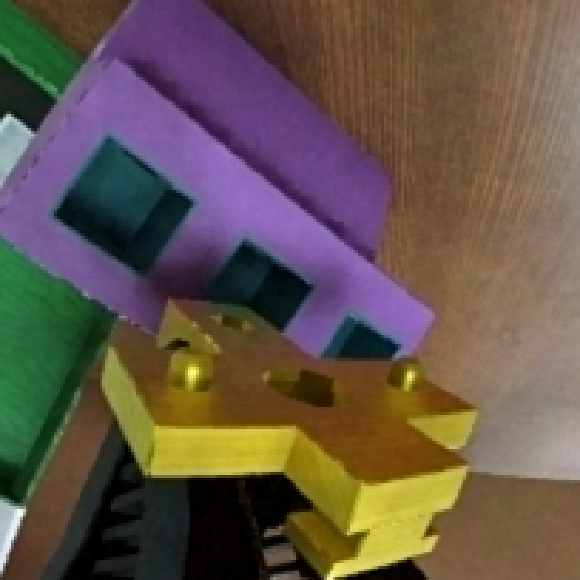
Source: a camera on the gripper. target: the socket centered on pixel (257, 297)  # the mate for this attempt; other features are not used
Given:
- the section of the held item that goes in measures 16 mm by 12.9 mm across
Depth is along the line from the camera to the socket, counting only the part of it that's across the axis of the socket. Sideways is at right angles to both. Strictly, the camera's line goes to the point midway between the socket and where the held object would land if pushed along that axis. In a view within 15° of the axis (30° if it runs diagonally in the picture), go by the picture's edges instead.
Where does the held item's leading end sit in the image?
(200, 334)
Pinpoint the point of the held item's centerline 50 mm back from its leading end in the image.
(368, 494)
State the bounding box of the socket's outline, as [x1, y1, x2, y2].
[195, 237, 313, 352]
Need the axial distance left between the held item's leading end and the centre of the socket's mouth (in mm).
3.0 mm
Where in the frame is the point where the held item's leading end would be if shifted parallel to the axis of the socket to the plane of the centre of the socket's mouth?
(195, 328)
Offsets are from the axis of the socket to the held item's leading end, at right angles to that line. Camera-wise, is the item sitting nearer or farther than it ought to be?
nearer
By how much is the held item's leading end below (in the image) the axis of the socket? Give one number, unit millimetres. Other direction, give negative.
12.3
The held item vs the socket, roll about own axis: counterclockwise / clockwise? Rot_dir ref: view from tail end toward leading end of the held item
Counterclockwise
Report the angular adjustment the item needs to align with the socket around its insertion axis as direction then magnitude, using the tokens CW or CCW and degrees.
CW 22
